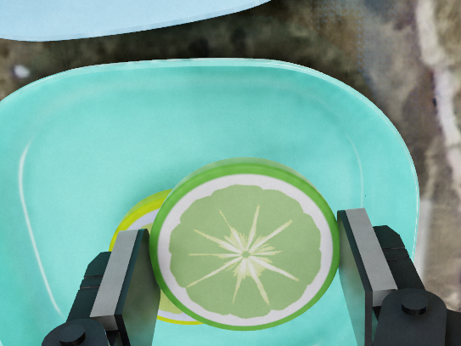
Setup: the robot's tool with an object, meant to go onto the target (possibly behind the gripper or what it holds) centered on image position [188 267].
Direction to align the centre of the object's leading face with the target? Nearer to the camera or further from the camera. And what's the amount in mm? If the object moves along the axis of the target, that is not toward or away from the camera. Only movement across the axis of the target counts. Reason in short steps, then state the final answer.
Leading end at (245, 239), target at (188, 267)
Gap along the axis ≈ 20.8 mm
Pushed straight on, it lands at (242, 201)
Its miss has a component of 66.4 px nearer to the camera
Scale that way ≈ 2.66 px/mm
Offset = 66.4 / 2.66 = 25.0 mm
Final answer: further, 25.0 mm
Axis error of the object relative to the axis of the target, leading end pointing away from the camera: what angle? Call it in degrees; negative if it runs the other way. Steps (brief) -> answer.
If it were straight, the object would be seen about 34° from end-on
It's seen about 29° from end-on
Its back end leans 34 - 29 = 5° nearer to the camera, so its leading end points further from the camera
Final answer: 5
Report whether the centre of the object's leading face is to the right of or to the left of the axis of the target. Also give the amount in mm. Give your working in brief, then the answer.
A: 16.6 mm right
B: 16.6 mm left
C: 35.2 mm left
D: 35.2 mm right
Leading end at (245, 239), target at (188, 267)
Gap along the axis ≈ 20.8 mm
Pushed straight on, it lands at (242, 201)
Its miss has a component of 52.8 px to the right
Scale that way ≈ 3.19 px/mm
Offset = 52.8 / 3.19 = 16.6 mm
Final answer: A
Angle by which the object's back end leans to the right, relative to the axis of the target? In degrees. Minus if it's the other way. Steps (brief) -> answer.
Leading end at (245, 239)
10 mm back along its center line: (245, 258)
If it were straight, that would be at (246, 261)
The difference has a component of 0.6 px to the left
At about 3.86 px/mm, that's 0.6 / 3.86 = 0.2 mm
Its back end leans asin(0.2 / 10) = 1° that way, so its leading end points to the right
Final answer: -1
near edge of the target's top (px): (187, 197)
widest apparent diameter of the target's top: 160 px
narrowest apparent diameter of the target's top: 126 px
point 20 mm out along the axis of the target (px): (185, 307)
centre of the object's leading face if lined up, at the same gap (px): (185, 309)
